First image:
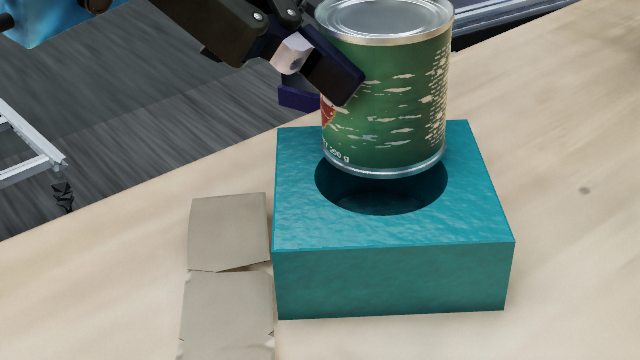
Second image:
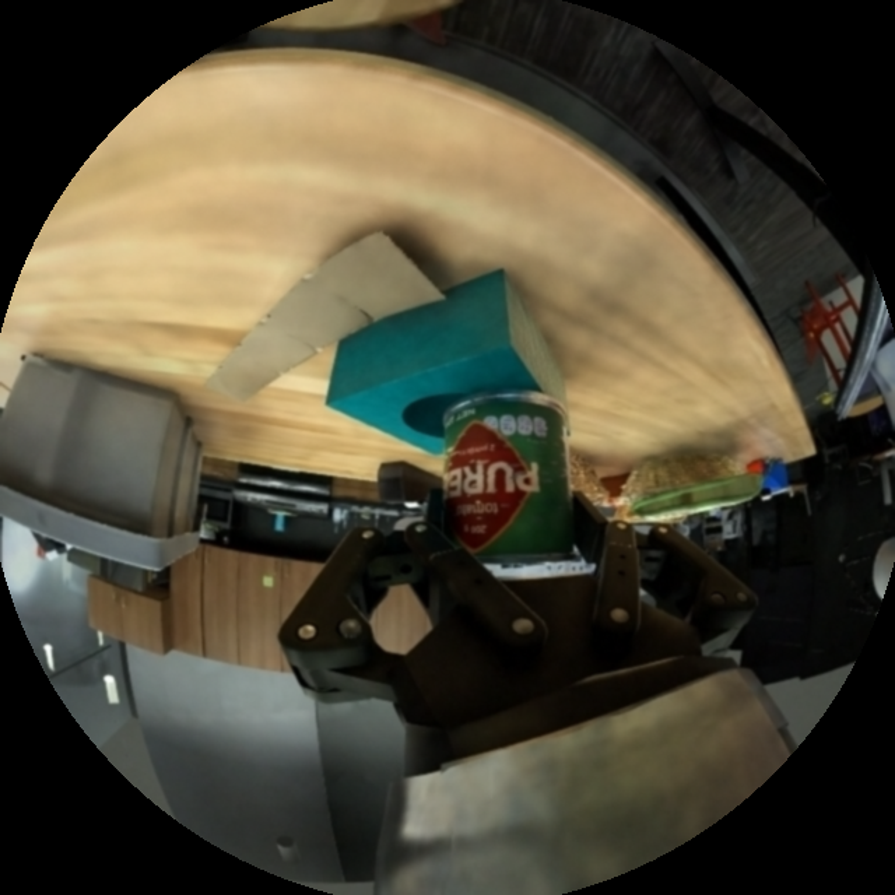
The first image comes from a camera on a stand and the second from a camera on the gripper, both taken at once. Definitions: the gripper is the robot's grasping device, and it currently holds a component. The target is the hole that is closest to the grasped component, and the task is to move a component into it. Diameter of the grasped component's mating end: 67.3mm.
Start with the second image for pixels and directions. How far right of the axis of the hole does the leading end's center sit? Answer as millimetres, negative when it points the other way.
24.2
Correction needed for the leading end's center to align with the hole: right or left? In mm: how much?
left, 24.2 mm
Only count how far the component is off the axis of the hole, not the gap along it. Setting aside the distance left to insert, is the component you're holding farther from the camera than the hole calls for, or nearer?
Nearer
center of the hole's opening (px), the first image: (380,174)
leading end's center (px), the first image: (382,144)
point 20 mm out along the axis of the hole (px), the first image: (381,141)
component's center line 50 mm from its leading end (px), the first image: (383,59)
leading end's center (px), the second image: (504,418)
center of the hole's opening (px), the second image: (461,420)
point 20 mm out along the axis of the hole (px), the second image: (460,453)
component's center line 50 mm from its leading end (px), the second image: (507,510)
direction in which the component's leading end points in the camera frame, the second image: [0.03, -0.95, 0.32]
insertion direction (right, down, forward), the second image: [0.03, -0.95, 0.30]
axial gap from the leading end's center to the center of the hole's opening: 2.1 mm
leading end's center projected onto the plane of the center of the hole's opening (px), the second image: (504,415)
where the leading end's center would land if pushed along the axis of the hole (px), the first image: (382,147)
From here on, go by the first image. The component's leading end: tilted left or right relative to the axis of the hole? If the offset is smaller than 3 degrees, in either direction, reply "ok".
ok
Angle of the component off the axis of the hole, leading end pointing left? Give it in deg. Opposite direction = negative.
-1
